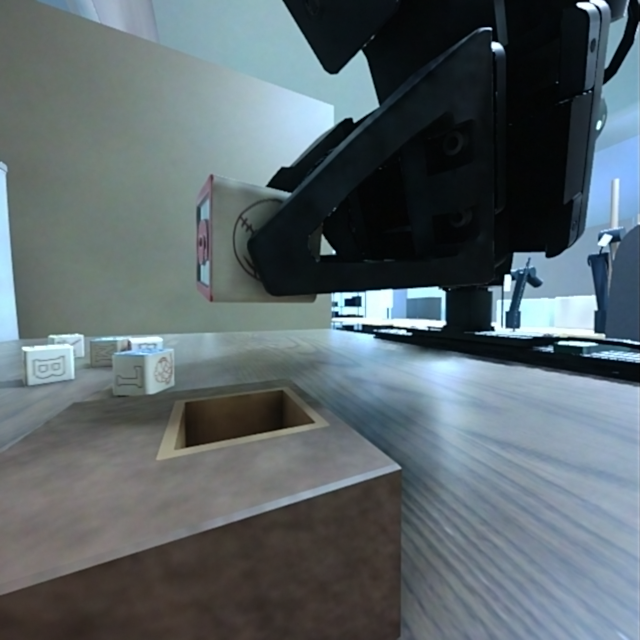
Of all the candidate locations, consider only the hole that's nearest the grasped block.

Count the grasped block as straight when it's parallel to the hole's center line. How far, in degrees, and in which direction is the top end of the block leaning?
3° to the right

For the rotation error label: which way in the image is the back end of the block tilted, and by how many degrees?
Right, 3°

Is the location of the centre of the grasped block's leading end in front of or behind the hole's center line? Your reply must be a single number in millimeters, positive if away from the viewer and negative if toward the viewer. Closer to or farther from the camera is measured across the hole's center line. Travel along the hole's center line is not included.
9.8

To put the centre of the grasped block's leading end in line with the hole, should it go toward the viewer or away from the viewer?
Toward

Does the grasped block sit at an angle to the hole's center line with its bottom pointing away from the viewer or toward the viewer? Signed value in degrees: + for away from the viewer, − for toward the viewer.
10

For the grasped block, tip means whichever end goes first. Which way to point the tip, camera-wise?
Toward the camera.

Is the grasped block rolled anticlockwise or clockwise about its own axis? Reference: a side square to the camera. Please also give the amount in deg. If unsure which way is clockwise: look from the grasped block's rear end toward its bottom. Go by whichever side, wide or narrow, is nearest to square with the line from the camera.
Anticlockwise, 17 degrees

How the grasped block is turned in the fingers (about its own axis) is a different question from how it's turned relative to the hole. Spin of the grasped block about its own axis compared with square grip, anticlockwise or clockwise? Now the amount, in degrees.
Clockwise, 2 degrees

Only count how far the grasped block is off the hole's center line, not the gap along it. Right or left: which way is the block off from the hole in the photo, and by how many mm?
Right, 3.3 mm

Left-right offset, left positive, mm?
-3.3 mm

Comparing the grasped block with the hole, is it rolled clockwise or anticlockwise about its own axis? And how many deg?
Anticlockwise, 8 degrees
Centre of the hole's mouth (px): [243, 411]
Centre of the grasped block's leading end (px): [253, 297]
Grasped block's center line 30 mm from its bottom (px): [257, 197]
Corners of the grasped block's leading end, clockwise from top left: [196, 290], [279, 293], [316, 304], [210, 303]
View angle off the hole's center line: 70 degrees
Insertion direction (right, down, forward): [0.00, 1.00, 0.03]
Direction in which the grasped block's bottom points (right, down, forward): [-0.09, 0.98, 0.19]
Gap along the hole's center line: 33.2 mm
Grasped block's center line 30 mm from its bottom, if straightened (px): [252, 202]
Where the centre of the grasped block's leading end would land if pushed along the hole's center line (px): [254, 399]
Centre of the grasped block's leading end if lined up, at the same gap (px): [241, 295]
